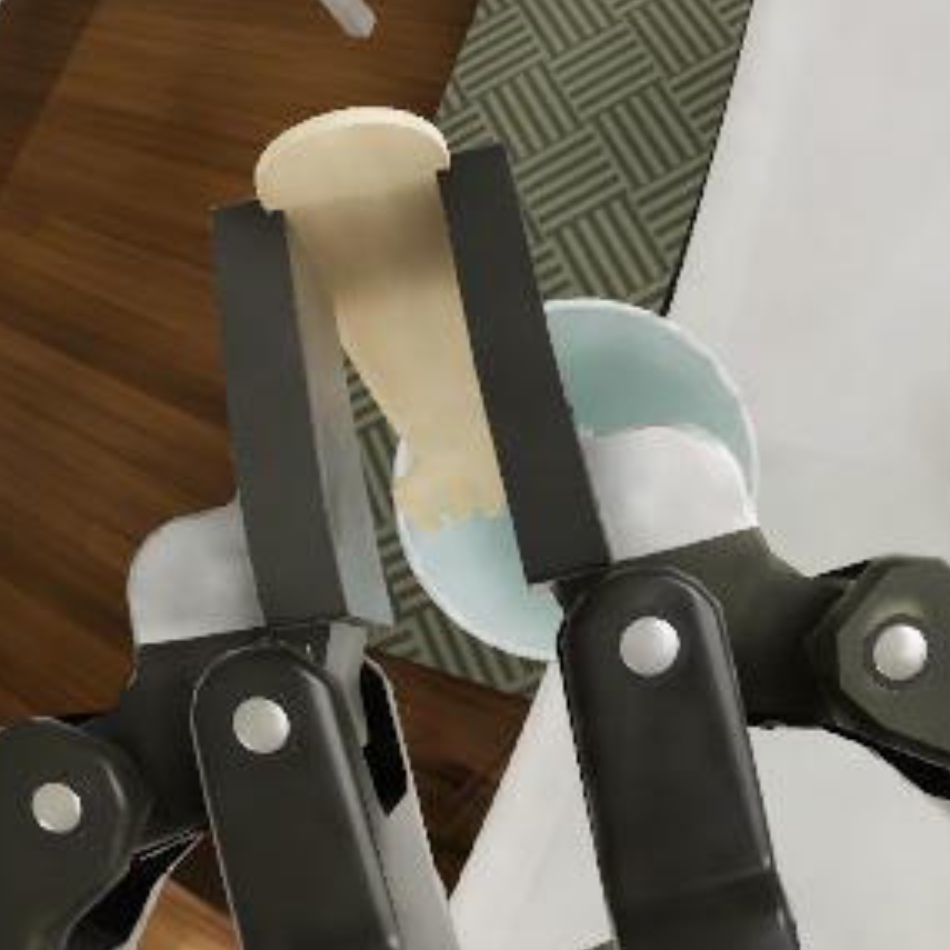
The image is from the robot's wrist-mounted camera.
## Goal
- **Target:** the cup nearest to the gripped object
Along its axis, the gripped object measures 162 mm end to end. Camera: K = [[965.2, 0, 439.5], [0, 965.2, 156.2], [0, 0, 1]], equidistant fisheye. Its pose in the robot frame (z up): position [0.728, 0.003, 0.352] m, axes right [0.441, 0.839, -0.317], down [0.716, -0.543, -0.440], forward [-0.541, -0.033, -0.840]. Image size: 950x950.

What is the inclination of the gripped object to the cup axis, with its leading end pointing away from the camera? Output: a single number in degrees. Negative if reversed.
9
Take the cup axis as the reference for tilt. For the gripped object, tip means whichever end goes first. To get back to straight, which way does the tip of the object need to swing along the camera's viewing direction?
Toward the camera
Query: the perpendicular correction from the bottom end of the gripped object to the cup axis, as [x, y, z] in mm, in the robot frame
[0.9, 22.6, 0.0]
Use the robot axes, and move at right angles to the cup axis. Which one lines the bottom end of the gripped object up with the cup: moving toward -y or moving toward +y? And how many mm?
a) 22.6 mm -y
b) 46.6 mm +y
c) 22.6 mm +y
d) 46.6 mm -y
c
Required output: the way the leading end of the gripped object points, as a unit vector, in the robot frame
[-0.02, -0.23, -0.97]
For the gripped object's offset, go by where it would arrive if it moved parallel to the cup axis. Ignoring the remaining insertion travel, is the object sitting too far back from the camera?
Yes.
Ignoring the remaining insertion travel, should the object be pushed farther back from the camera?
No.
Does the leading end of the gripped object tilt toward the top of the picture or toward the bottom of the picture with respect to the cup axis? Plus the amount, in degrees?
Down, 10 degrees
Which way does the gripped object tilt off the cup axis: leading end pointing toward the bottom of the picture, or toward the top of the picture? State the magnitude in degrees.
Down, 10 degrees
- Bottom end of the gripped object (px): (478, 519)
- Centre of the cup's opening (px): (568, 475)
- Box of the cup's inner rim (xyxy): [400, 306, 748, 652]
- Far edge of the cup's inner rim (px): (419, 405)
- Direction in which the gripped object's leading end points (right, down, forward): [0.11, 0.54, 0.84]
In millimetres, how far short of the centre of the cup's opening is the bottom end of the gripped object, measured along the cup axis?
Can't tell exactly when looking along the axis: roughly 1 to 25 mm. A side view would settle it.
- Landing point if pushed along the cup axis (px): (484, 521)
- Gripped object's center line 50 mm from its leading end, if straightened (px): (402, 493)
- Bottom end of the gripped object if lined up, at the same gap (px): (564, 473)
